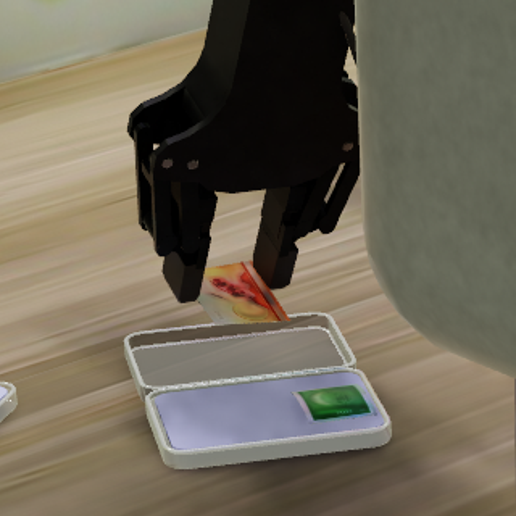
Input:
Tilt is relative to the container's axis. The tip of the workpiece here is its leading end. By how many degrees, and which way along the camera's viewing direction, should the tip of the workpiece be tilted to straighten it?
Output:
10° toward the camera

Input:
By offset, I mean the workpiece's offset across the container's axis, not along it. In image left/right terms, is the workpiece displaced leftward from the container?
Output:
Yes

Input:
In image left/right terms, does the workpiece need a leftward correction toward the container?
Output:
No

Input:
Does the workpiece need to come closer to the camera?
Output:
Yes.

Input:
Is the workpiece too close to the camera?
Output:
No.

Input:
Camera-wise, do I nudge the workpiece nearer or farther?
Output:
nearer

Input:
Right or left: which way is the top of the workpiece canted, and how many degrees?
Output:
Right, 9 degrees
